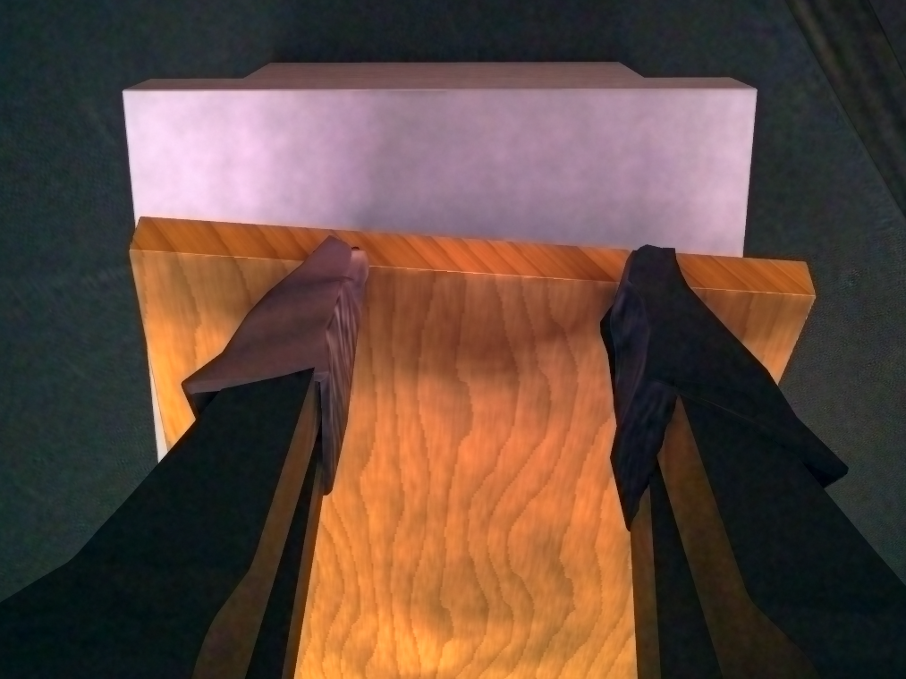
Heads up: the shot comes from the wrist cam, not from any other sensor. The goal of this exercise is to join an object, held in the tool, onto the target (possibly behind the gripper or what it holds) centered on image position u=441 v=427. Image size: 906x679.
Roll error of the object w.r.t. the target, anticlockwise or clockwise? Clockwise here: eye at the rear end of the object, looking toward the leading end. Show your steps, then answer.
Across its leading end, its midline runs from [188, 487] to [700, 518]
Matched to the target, that would run from [190, 498] to [704, 508]
So it's rolled about 4° clockwise
=> clockwise
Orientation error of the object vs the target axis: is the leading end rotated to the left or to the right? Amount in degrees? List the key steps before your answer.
Leading end at [446, 503]
10 mm back along its center line: [444, 552]
If it were straight, that would be at [446, 531]
The difference has a component of 1.2 px to the left
At about 5.96 px/mm, that's 1.2 / 5.96 = 0.2 mm
Its rear end leans asin(0.2 / 10) = 1° that way, so its leading end points to the right
=> right, 1 deg
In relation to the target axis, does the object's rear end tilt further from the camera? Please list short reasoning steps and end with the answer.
If it were straight, the object would be seen about 28° from end-on
It's seen about 55° from end-on
Its rear end leans 55 - 28 = 27° further from the camera, so its leading end points nearer to the camera
=> yes
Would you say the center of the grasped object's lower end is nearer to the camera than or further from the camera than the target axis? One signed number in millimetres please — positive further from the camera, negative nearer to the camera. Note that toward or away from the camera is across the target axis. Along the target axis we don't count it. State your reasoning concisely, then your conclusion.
Leading end at [446, 503], target at [441, 427]
Gap along the axis ≈ 31.4 mm
Pushed straight on, it lands at [446, 430]
Its miss has a component of 3.2 px further from the camera
Scale that way ≈ 4.54 px/mm
Offset = 3.2 / 4.54 = 0.7 mm
=> 0.7
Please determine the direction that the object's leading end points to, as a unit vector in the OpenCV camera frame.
[0.03, -0.72, 0.69]
